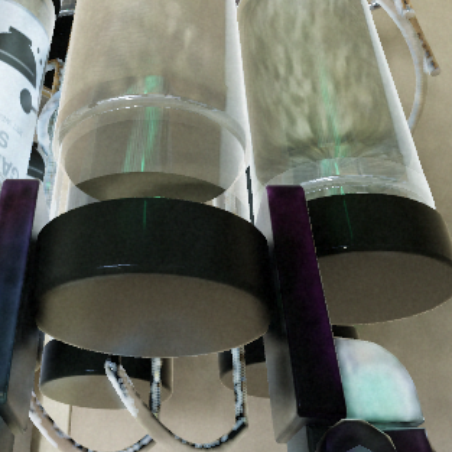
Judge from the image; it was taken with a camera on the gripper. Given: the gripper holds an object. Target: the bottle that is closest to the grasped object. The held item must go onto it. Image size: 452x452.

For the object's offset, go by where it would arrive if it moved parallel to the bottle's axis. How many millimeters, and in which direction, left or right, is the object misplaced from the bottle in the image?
0.6 mm, right
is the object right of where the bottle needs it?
yes
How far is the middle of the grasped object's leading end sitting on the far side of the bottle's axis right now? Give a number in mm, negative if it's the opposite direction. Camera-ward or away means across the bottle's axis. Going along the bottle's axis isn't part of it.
+2.2
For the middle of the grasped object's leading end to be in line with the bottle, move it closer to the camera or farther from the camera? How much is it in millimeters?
2.2 mm closer
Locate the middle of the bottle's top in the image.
(151, 170)
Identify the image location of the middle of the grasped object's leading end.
(152, 253)
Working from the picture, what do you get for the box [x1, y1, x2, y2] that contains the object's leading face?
[35, 196, 269, 296]
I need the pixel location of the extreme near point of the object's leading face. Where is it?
(153, 195)
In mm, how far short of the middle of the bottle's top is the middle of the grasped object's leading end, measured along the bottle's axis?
16.8 mm
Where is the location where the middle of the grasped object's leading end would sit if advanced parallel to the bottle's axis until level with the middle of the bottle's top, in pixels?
(153, 175)
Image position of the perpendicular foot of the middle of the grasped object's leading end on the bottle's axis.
(149, 248)
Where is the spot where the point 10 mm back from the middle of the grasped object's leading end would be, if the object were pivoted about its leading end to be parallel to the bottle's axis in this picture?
(150, 307)
